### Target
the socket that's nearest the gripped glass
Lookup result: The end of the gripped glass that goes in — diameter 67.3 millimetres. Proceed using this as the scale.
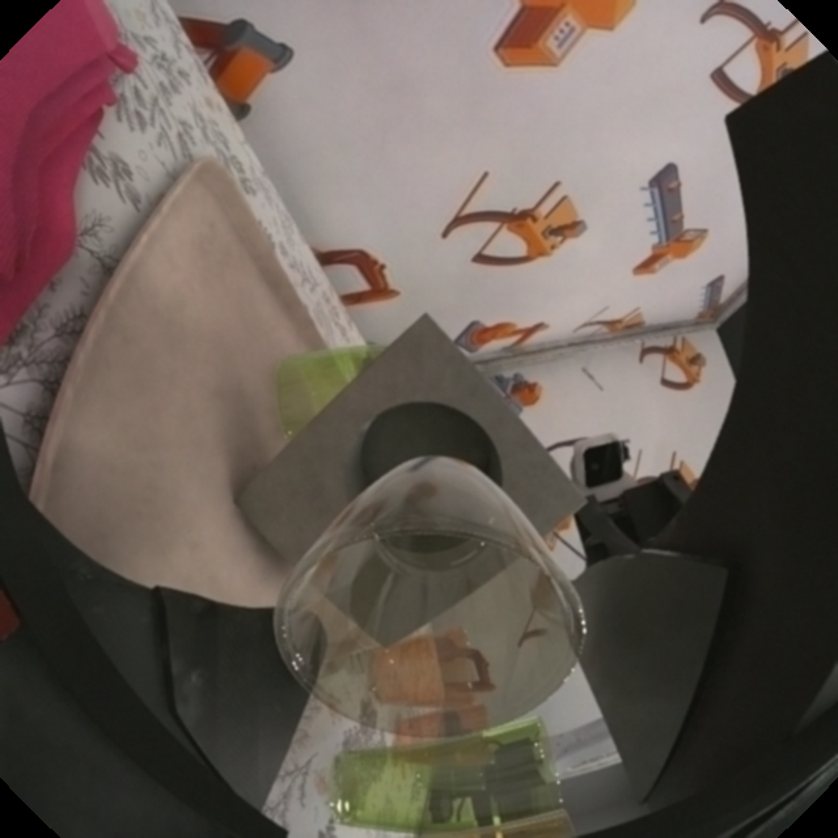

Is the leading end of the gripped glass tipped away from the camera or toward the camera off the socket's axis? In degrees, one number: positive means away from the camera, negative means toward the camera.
-3

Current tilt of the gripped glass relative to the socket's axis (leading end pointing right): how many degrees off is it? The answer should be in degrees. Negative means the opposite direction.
0

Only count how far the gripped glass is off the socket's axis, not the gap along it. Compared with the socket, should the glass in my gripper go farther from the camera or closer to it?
It should go closer to the camera.

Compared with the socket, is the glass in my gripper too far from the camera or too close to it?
It's too far from the camera.

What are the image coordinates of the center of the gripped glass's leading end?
(435, 517)

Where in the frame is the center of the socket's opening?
(422, 482)

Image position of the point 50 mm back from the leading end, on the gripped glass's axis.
(432, 590)

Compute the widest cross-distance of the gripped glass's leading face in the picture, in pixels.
131 px

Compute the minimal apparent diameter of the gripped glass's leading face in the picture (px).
116 px

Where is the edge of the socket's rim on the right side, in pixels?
(501, 487)

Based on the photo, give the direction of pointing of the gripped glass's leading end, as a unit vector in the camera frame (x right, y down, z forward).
[0.06, -0.20, 0.98]

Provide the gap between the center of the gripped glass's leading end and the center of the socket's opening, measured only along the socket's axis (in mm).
13.1 mm

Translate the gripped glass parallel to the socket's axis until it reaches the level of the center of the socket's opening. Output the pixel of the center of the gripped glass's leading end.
(436, 506)

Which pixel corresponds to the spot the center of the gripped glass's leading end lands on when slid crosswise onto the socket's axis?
(420, 491)
